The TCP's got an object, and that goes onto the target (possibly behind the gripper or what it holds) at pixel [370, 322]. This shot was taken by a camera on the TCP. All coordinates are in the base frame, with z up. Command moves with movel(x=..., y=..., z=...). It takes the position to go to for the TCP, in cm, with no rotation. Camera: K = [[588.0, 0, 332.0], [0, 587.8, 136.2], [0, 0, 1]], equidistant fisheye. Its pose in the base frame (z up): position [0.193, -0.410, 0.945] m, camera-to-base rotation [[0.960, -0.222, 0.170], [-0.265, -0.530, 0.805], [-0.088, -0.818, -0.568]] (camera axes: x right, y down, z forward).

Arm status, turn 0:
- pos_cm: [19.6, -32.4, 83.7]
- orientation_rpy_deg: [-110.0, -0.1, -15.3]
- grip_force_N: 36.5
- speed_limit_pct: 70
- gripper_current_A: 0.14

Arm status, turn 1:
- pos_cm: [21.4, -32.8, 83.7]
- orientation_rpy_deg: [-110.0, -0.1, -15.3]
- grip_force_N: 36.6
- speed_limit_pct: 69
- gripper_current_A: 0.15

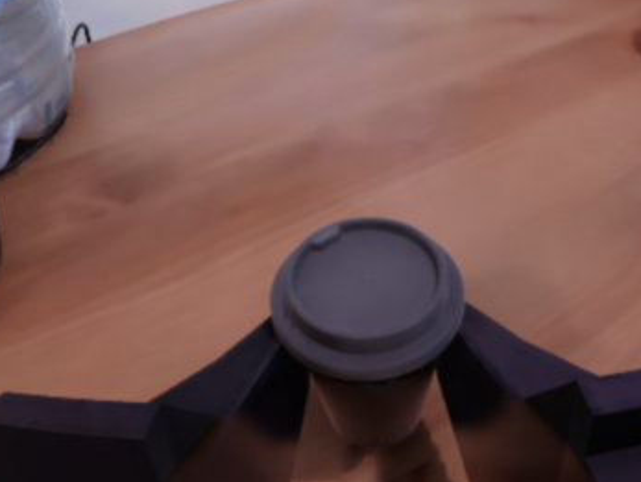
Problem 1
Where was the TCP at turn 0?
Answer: [19.6, -32.4, 83.7]
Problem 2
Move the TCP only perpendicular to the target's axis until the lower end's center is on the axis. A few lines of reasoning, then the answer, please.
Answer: Now at [21.4, -32.8, 83.7]
Move by [0.1, 0.3, 0.0]
x: 21.4 + 0.1 = 21.5
y: -32.8 + 0.3 = -32.5
z: 83.7 + 0.0 = 83.7
Answer: movel(x=21.5, y=-32.5, z=83.7)
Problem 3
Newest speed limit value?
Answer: 69%
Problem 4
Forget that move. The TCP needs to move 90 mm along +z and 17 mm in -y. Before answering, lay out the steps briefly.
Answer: Now at [21.4, -32.8, 83.7]
Move by [0.0, -1.7, 9.0]
x: 21.4 + 0.0 = 21.4
y: -32.8 - 1.7 = -34.5
z: 83.7 + 9.0 = 92.7
Answer: movel(x=21.4, y=-34.5, z=92.7)
